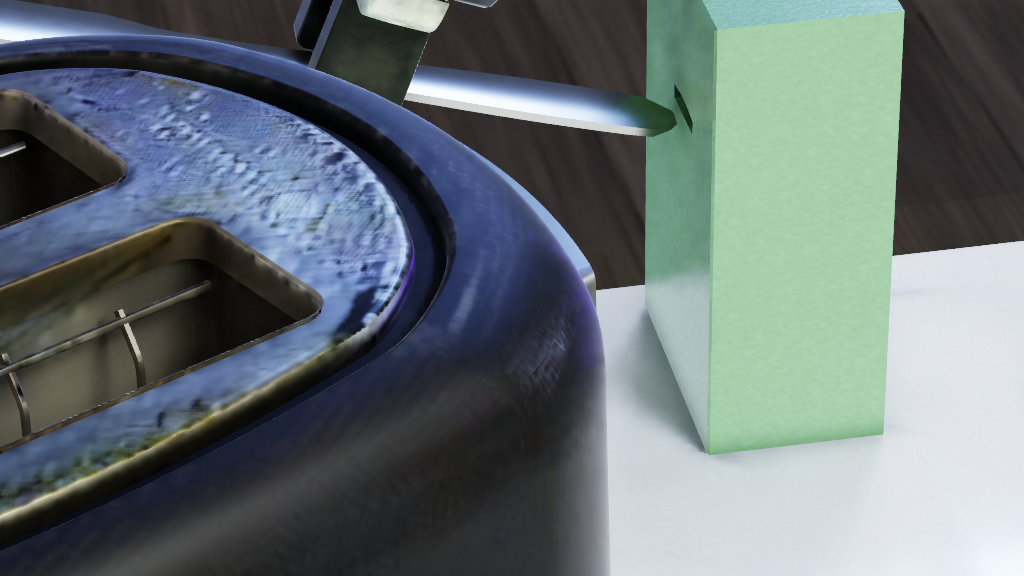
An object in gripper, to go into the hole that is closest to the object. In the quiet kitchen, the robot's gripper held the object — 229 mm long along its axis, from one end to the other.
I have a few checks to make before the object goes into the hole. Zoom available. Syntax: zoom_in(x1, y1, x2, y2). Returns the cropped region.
zoom_in(430, 0, 790, 360)
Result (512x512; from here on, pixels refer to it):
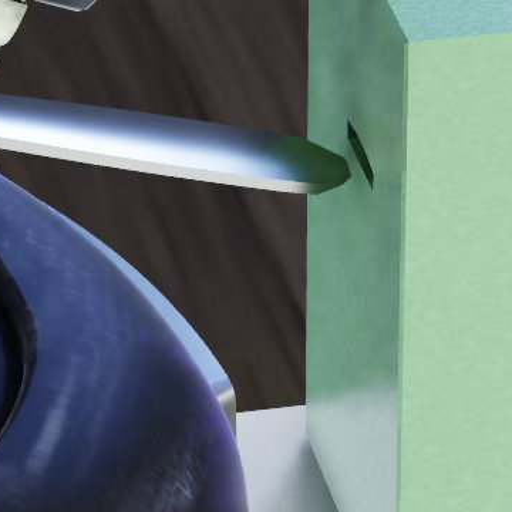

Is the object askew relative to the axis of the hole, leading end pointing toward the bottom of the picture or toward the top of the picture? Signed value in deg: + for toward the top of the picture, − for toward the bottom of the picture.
-14

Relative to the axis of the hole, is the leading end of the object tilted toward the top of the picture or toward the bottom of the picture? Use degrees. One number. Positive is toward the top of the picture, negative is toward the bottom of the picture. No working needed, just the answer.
-14

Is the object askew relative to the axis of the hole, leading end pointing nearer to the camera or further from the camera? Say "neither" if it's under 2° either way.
Further

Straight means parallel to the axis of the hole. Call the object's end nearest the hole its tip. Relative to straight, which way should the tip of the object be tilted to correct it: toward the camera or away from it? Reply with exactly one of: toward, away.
toward

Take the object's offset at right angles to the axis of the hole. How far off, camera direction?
7.8 mm too far from the camera.

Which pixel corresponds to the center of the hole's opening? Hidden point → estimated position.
(360, 152)

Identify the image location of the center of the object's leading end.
(346, 170)

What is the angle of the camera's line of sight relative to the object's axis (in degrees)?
73°

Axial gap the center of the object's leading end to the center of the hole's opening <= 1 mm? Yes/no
Yes

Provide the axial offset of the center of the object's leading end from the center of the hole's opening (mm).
1.0 mm

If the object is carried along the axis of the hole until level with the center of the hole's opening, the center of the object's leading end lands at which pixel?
(352, 169)
